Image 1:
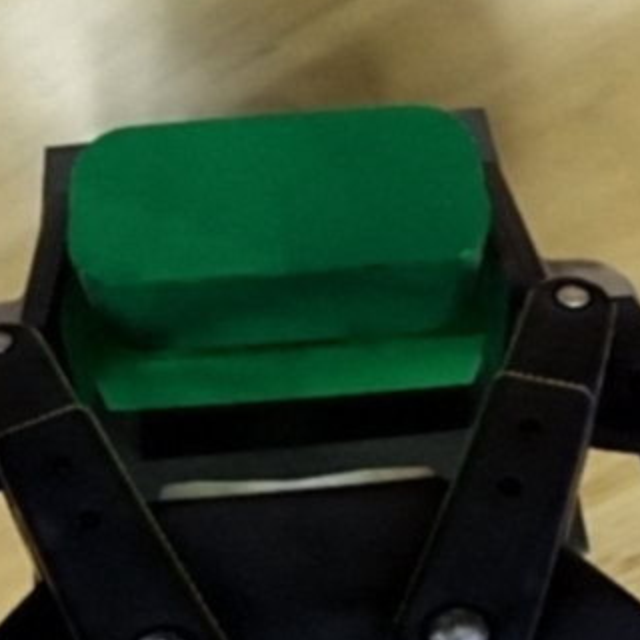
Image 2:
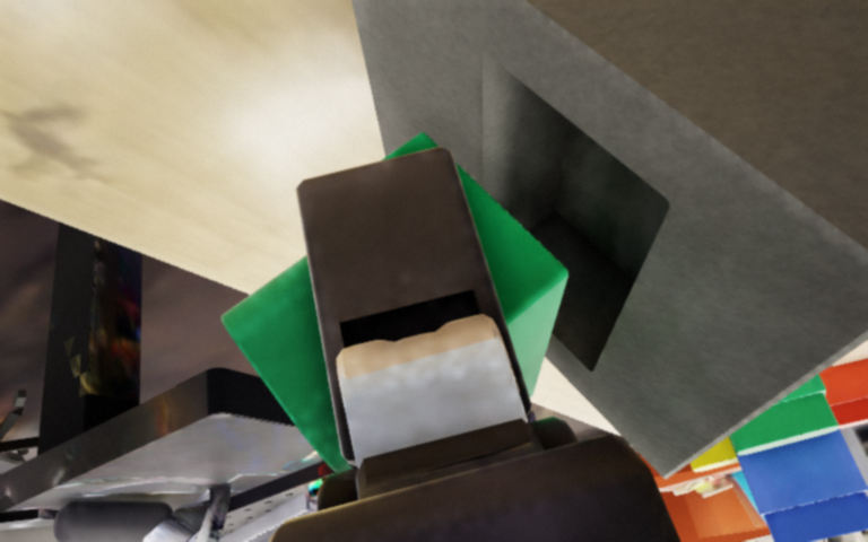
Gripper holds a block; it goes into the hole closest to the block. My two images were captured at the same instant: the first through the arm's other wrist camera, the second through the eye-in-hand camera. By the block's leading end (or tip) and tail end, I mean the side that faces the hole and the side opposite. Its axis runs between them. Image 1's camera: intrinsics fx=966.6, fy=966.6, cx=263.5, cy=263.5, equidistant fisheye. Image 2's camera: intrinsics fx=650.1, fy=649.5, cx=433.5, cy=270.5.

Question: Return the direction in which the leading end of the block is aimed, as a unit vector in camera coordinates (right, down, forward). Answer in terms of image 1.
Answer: [0.05, 0.51, 0.86]

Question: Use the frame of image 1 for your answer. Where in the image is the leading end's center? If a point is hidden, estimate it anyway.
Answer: (285, 317)

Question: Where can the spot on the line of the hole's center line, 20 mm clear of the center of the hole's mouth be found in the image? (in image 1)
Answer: (301, 305)

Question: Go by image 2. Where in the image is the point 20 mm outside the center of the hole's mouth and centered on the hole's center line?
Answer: (465, 308)

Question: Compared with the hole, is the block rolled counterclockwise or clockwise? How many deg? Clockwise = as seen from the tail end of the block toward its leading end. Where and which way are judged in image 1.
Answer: 1° clockwise

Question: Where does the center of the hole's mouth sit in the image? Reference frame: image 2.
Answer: (547, 243)

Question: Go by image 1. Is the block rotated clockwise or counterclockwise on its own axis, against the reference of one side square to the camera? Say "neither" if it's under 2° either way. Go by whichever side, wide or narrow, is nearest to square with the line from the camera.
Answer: neither

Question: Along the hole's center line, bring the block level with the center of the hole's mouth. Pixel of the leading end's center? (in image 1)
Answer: (286, 350)

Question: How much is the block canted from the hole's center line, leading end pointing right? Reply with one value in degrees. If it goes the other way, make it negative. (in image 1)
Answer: 1

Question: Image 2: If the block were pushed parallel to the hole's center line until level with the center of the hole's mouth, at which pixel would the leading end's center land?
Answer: (541, 245)

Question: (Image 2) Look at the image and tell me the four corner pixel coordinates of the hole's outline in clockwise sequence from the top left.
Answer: (482, 50), (671, 202), (592, 373), (482, 264)

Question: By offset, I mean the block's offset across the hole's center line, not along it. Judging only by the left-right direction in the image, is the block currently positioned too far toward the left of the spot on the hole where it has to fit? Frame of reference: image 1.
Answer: Yes

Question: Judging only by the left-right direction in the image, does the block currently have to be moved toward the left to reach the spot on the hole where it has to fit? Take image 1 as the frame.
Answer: No

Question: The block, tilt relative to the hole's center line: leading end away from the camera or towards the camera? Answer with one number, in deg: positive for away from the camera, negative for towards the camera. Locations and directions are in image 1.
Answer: 0

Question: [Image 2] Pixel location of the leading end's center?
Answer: (487, 287)

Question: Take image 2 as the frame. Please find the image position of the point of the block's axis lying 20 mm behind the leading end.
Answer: (402, 355)

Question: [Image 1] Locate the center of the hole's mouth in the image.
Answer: (302, 356)

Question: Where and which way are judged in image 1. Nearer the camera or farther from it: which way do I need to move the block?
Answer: Nearer the camera.

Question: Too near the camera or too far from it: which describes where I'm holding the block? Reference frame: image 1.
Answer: Too far from it.

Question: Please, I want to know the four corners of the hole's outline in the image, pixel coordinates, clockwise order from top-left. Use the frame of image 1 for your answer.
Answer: (121, 289), (461, 257), (495, 425), (125, 461)

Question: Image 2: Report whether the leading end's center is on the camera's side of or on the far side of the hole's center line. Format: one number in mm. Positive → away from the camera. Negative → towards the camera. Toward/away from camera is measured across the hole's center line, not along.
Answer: 3

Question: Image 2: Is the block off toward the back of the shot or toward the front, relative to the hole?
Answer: Toward the back

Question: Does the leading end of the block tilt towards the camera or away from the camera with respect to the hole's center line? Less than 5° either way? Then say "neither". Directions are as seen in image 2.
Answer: neither
